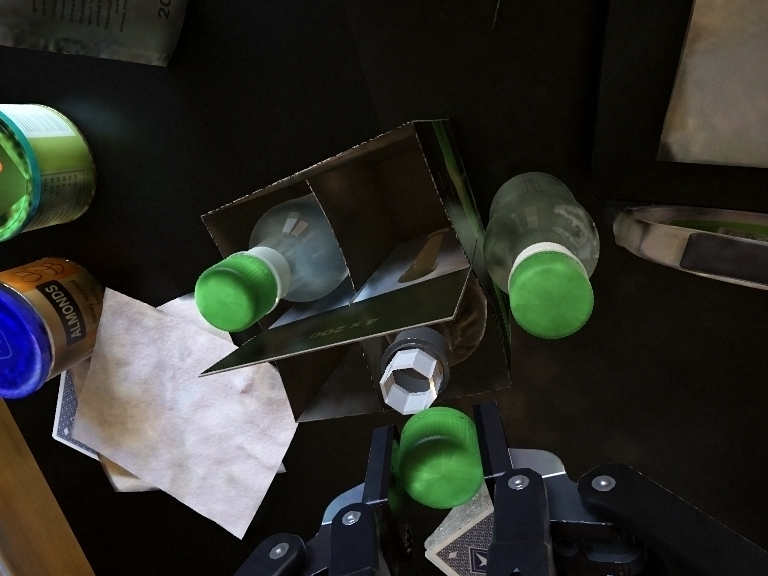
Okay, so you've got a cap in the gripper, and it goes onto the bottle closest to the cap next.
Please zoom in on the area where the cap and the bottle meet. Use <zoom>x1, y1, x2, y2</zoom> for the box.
<zoom>330, 280, 590, 540</zoom>
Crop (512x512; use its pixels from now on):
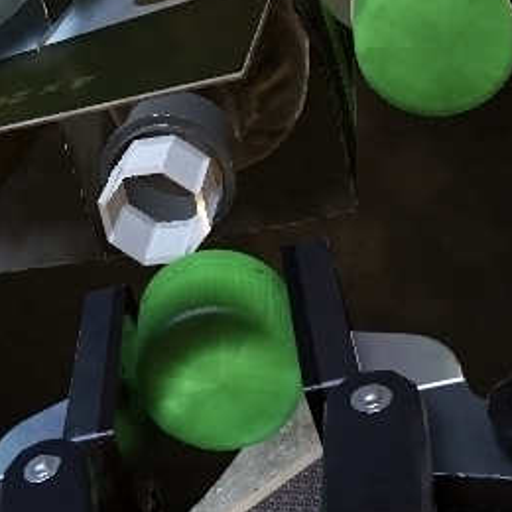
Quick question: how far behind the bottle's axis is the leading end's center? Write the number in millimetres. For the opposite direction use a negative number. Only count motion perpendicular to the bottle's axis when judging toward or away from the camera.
+4
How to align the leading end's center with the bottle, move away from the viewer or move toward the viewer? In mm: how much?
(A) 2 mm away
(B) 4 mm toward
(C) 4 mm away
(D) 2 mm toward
B
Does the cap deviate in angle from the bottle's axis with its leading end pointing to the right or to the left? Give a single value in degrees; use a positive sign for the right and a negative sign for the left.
-7
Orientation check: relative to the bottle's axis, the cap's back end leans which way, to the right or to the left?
right
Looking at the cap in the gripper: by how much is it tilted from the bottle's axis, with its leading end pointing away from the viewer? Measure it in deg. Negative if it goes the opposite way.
+3
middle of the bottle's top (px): (153, 216)
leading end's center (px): (217, 319)
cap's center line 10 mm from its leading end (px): (219, 355)
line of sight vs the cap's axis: 33 degrees
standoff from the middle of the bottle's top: 18 mm
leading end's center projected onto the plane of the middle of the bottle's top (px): (229, 263)
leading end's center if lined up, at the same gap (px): (134, 267)
